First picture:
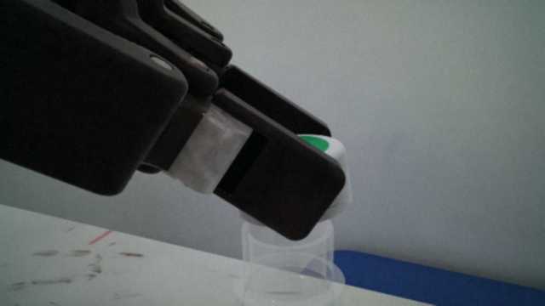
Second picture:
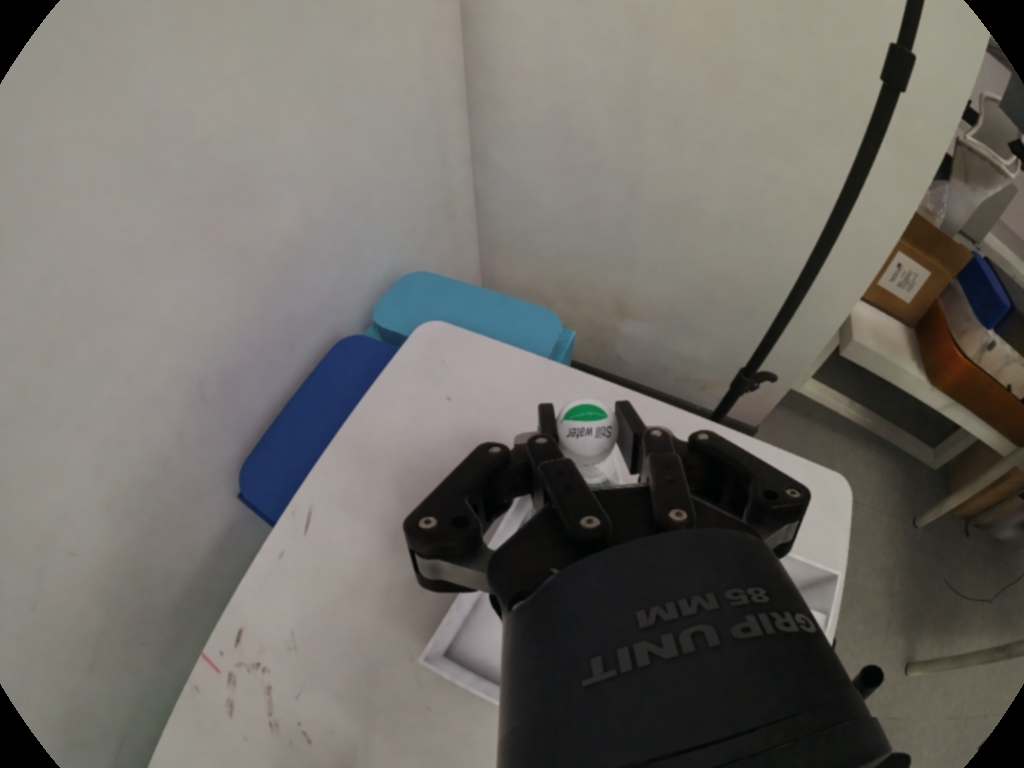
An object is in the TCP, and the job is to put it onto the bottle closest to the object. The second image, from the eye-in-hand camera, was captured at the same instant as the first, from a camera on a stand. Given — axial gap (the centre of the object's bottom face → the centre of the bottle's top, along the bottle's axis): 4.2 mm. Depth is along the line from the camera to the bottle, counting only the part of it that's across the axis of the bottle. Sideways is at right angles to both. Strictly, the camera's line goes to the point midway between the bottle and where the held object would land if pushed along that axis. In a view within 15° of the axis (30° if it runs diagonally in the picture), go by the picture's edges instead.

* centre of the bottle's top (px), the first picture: [287, 226]
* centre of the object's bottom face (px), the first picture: [294, 203]
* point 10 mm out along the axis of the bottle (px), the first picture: [286, 193]
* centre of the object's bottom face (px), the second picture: [584, 437]
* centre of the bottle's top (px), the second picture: [594, 444]
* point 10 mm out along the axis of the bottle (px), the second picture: [598, 435]
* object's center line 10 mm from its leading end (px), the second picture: [586, 430]
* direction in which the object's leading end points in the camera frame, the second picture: [0.06, 0.48, 0.88]
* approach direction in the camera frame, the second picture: [0.01, 0.56, 0.83]
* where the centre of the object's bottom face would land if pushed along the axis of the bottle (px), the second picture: [583, 440]
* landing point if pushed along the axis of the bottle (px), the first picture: [294, 216]
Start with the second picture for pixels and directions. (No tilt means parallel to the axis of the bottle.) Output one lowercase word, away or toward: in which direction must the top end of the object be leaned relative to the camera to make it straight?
away
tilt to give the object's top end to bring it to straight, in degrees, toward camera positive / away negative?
-6°
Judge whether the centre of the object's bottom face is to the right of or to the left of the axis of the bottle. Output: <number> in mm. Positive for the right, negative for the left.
-6.5
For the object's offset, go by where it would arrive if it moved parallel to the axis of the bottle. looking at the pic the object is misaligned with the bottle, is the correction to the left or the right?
to the right
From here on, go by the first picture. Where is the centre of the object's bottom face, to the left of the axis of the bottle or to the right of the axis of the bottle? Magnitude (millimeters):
2.0 mm right
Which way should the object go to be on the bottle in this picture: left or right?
left
